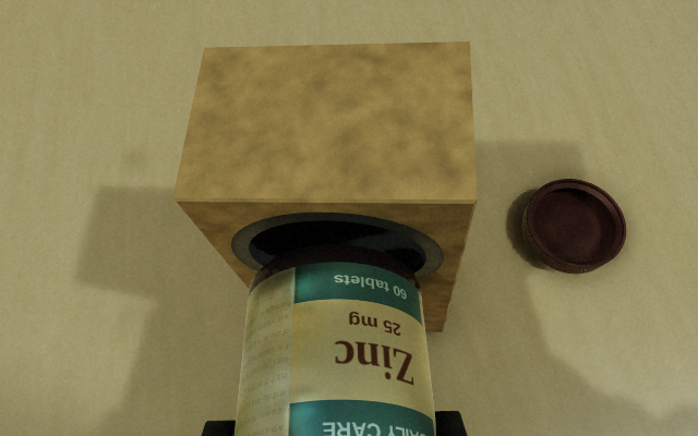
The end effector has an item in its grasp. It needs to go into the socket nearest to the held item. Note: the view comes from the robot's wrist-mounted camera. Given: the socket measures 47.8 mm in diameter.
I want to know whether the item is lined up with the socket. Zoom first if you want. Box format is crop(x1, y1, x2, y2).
crop(200, 96, 540, 436)
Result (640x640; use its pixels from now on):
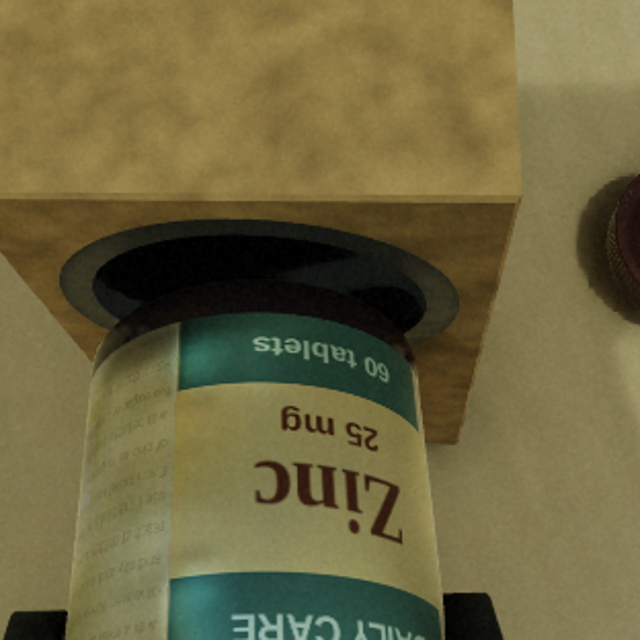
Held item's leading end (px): (254, 359)
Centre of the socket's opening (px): (259, 303)
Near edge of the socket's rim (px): (263, 235)
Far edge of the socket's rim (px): (255, 354)
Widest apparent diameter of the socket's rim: 335 px
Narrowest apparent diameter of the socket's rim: 118 px
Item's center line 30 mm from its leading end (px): (256, 558)
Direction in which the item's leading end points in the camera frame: [-0.02, -0.79, 0.61]
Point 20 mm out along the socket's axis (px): (250, 441)
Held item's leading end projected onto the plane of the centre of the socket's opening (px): (257, 320)

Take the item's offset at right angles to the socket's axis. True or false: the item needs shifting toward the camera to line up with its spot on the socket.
True

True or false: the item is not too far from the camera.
False

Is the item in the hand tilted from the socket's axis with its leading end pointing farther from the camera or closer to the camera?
Farther

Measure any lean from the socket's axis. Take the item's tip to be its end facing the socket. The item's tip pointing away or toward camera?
away
